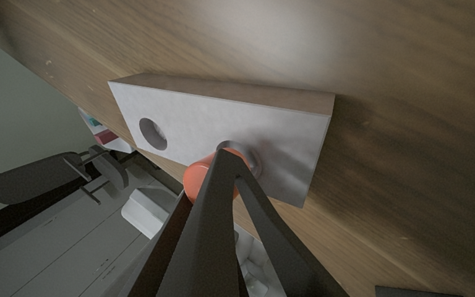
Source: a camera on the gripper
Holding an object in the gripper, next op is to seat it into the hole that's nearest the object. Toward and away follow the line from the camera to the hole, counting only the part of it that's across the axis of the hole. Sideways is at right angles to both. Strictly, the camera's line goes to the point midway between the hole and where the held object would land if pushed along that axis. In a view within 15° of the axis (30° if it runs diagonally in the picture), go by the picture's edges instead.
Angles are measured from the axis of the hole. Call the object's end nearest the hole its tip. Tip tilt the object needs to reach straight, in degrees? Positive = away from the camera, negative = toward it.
-15°
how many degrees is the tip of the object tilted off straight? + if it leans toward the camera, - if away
-15°
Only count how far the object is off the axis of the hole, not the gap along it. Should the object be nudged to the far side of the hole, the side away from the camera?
Yes
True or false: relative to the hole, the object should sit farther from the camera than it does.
True
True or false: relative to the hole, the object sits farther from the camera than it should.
False
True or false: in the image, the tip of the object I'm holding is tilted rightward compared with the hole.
True
